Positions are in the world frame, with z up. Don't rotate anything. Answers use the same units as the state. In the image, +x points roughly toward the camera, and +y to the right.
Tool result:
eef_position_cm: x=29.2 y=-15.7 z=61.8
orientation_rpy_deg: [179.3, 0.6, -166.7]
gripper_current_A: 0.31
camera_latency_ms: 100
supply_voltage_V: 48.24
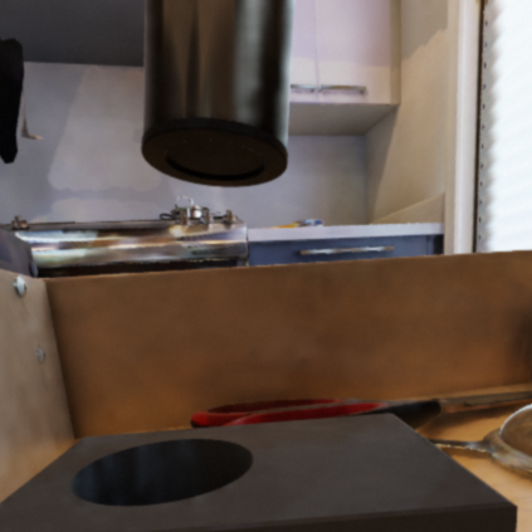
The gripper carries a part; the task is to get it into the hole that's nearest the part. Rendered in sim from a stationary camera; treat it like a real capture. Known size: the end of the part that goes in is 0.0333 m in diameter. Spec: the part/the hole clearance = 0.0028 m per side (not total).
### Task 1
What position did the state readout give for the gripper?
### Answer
x=29.2 y=-15.7 z=61.8

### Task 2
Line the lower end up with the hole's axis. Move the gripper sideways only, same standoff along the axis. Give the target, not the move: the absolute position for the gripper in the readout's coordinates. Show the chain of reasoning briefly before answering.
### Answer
Now at x=29.2 y=-15.7 z=61.8
Move by x=1.8 y=-1.8 z=0.0
x: 29.2 + 1.8 = 31.0
y: -15.7 - 1.8 = -17.5
z: 61.8 + 0.0 = 61.8
=> x=31.0 y=-17.5 z=61.8

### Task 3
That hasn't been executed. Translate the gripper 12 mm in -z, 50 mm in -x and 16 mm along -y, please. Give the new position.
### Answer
x=24.2 y=-17.3 z=60.6
